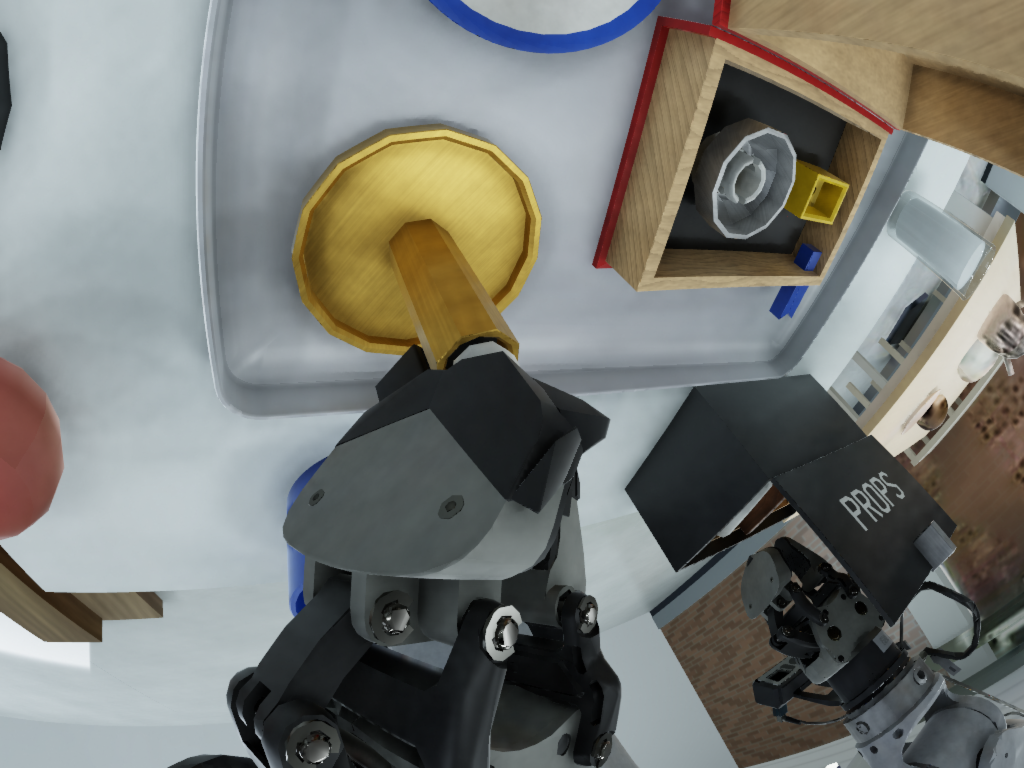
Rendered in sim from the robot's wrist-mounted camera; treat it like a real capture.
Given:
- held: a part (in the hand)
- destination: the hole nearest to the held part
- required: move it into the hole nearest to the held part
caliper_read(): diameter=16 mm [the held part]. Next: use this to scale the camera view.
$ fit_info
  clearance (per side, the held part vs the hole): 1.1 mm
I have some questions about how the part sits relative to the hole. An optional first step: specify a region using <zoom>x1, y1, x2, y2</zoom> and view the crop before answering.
<zoom>370, 270, 520, 420</zoom>
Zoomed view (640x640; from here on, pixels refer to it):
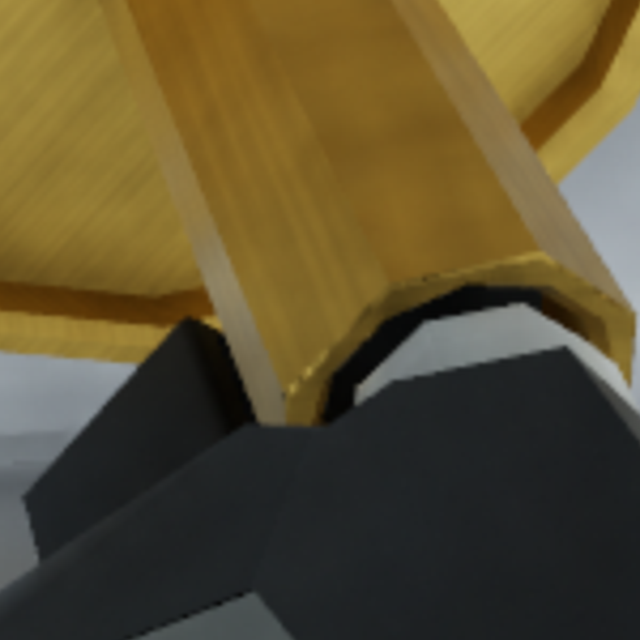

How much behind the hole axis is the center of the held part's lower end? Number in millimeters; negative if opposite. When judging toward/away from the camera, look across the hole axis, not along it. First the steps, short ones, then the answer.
Leading end at (471, 396), hole at (465, 412)
Gap along the axis ≈ 3.2 mm
Pushed straight in, it lands at (453, 362)
Its miss has a component of 49.2 px toward the viewer
Scale that way ≈ 11.24 px/mm
Offset = 49.2 / 11.24 = 4.4 mm
Answer: -4.4

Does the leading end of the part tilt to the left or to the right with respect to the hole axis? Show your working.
Leading end at (471, 396)
10 mm back along its center line: (521, 516)
If it were straight, that would be at (529, 509)
The difference has a component of 9.6 px to the left
At about 17.58 px/mm, that's 9.6 / 17.58 = 0.5 mm
Its tail end leans asin(0.5 / 10) = 3° that way, so its leading end points to the right
Answer: right

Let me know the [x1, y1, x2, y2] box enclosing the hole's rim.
[317, 290, 607, 522]

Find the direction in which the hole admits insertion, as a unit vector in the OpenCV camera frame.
[-0.37, -0.67, 0.64]

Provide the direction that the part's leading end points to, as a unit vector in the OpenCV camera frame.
[-0.33, -0.71, 0.62]

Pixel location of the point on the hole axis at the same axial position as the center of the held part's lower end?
(482, 445)
